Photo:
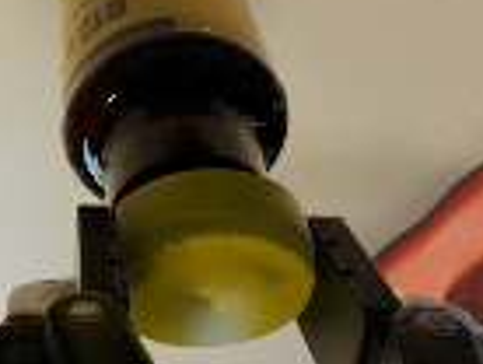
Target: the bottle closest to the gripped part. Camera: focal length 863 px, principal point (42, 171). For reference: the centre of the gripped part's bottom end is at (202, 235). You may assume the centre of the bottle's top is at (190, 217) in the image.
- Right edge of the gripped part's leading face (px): (306, 221)
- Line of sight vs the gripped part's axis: 53 degrees
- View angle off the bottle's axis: 46 degrees
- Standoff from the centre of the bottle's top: 3 mm
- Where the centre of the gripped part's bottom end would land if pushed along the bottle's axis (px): (200, 226)
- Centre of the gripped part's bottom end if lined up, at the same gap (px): (192, 226)
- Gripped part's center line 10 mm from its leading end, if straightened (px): (209, 274)
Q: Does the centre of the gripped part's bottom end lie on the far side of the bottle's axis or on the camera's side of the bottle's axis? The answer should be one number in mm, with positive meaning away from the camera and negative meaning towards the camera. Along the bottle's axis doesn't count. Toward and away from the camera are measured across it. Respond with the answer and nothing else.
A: +3
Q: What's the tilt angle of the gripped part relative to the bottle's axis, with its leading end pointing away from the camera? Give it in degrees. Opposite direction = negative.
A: -7
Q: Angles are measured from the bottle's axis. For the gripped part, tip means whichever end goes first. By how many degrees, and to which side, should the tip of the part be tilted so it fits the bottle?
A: 2° to the left
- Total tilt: 7 degrees
